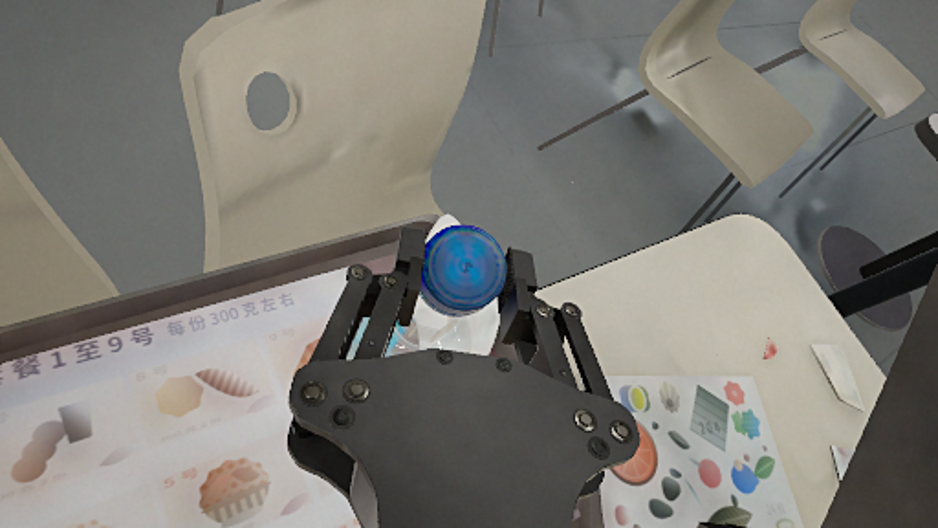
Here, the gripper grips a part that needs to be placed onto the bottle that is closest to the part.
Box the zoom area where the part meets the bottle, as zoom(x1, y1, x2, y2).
zoom(370, 200, 560, 390)
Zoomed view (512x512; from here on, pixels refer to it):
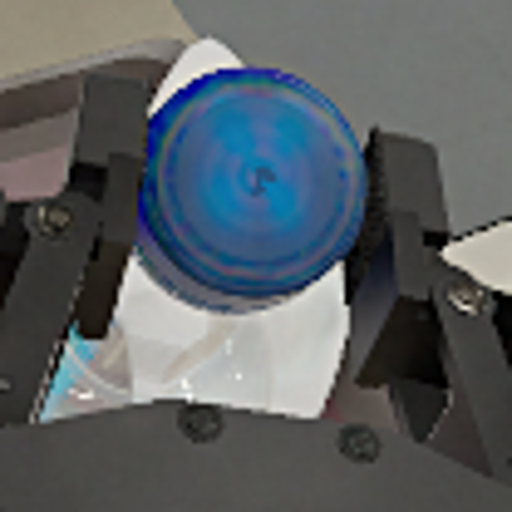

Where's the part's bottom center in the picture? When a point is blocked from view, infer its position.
[228, 203]

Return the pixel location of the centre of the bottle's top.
[169, 277]

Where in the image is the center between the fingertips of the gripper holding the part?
[249, 136]

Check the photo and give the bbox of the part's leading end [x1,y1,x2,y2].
[117, 95, 336, 315]

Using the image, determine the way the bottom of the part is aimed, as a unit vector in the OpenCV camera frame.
[-0.24, 0.22, 0.95]

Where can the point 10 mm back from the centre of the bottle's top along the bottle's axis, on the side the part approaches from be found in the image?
[188, 251]

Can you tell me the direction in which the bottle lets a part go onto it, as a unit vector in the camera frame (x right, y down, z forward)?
[-0.34, 0.45, 0.82]

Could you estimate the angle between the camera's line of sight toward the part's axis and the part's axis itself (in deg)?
17.0

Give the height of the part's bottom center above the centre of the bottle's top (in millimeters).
27

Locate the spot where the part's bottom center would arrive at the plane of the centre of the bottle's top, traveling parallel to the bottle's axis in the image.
[172, 278]

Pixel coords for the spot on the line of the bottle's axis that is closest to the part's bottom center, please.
[224, 202]

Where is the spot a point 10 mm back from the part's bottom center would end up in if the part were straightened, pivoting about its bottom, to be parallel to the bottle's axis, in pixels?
[252, 171]

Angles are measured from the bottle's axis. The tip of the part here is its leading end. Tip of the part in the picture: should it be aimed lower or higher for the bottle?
lower

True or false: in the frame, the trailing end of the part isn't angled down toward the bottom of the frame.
False
